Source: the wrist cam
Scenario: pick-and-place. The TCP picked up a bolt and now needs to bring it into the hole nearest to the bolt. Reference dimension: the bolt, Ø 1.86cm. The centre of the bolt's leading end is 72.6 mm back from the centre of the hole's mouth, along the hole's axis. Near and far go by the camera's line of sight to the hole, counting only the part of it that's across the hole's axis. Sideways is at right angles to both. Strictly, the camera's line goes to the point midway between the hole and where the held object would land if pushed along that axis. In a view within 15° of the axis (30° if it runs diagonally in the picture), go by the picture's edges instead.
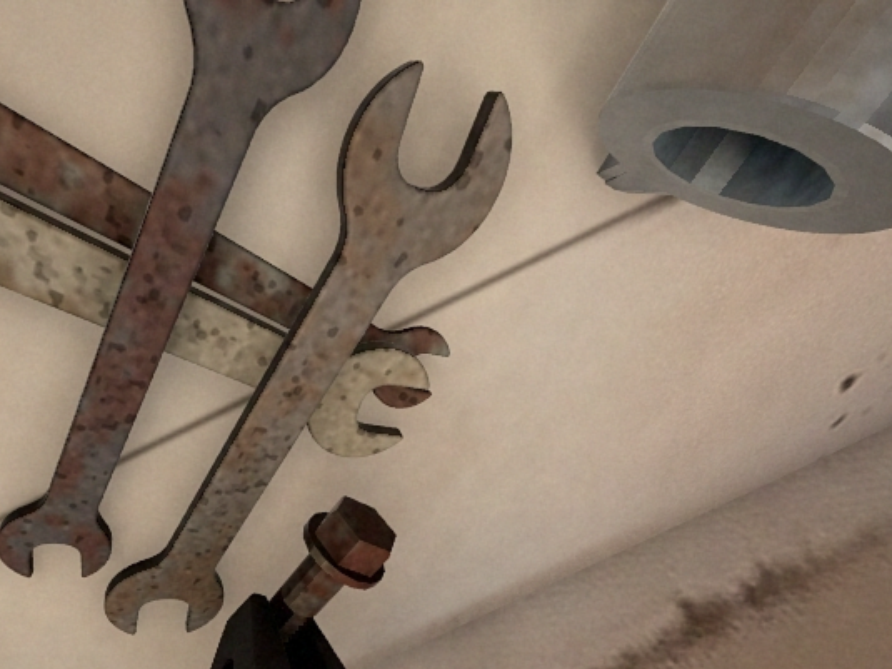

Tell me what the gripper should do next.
Tilt the bolt's back end 7.9° to the right, pivoting on its leading end. Shift the bolt 15.4 mm to the right and 9.9 mm away from the viewer. Then slide it straight in.

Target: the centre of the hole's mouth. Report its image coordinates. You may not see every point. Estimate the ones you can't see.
(735, 169)

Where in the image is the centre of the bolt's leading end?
(367, 522)

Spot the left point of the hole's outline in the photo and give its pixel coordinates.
(653, 139)

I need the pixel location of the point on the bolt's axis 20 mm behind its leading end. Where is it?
(312, 584)

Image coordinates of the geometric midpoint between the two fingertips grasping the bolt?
(266, 612)

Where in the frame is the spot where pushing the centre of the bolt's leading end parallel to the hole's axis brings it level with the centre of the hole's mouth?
(638, 100)

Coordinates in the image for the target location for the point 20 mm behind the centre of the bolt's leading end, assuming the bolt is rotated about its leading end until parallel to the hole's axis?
(322, 593)
